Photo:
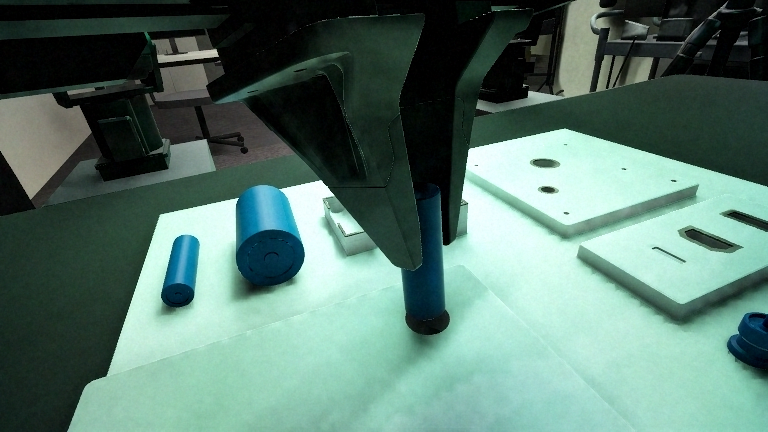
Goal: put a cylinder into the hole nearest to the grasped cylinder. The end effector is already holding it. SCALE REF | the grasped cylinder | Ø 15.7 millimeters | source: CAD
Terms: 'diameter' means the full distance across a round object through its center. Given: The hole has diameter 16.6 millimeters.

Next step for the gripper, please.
Swing the cylinder's rear end 3 degrees right and 3 degrees closer to the camera, pivoting on its lower end. Shift the cylinder 0.8 mm right and 3.4 mm closer to the camera. Then slide it straight in.
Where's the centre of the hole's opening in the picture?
(427, 317)
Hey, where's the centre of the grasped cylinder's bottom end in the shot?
(425, 307)
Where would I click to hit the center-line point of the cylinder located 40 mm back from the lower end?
(417, 214)
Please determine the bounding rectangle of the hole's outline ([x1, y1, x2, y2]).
[405, 302, 449, 334]
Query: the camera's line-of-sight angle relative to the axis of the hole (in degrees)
45 degrees
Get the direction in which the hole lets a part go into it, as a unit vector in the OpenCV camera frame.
[0.07, 0.87, 0.48]
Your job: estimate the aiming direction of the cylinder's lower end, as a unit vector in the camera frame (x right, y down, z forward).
[0.11, 0.90, 0.43]
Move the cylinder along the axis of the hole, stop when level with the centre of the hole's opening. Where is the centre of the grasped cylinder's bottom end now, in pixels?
(425, 311)
